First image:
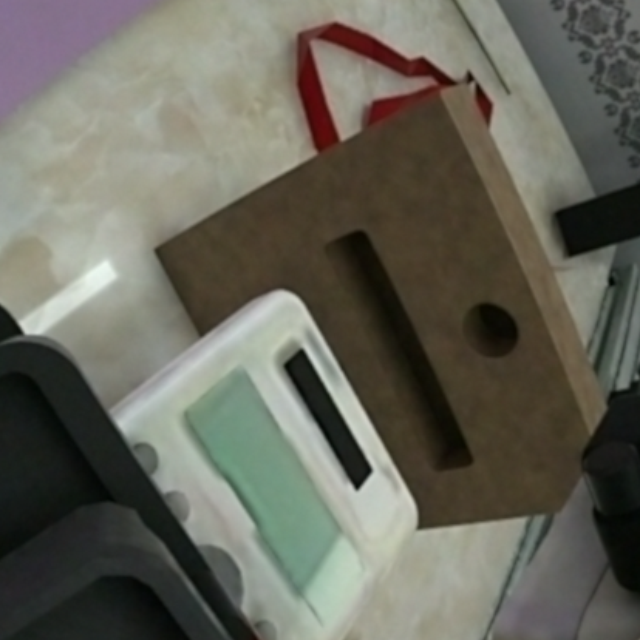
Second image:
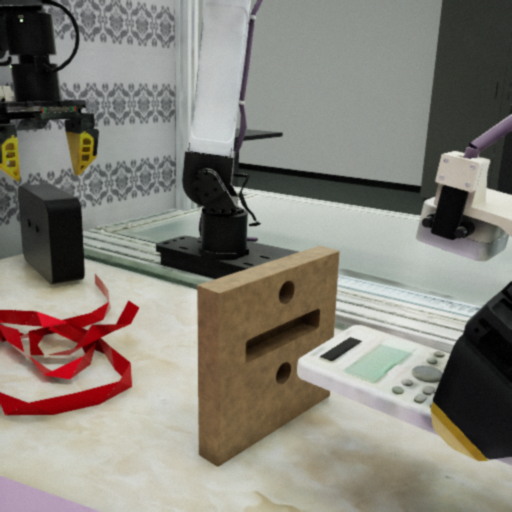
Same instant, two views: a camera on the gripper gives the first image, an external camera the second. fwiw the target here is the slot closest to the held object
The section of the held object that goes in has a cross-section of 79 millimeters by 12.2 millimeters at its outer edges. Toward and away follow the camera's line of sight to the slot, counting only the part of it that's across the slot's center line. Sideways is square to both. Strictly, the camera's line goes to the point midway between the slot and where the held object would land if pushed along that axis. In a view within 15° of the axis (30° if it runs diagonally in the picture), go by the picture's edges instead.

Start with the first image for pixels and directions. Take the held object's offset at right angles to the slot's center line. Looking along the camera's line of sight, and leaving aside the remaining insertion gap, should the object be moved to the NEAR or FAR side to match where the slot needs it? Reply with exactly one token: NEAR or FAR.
FAR
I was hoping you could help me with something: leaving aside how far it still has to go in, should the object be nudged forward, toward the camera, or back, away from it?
back
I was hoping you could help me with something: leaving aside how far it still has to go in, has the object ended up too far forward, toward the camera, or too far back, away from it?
forward
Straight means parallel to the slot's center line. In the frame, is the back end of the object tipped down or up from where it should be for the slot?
down
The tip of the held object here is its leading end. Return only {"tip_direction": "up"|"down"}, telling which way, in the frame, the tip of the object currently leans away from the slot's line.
{"tip_direction": "up"}
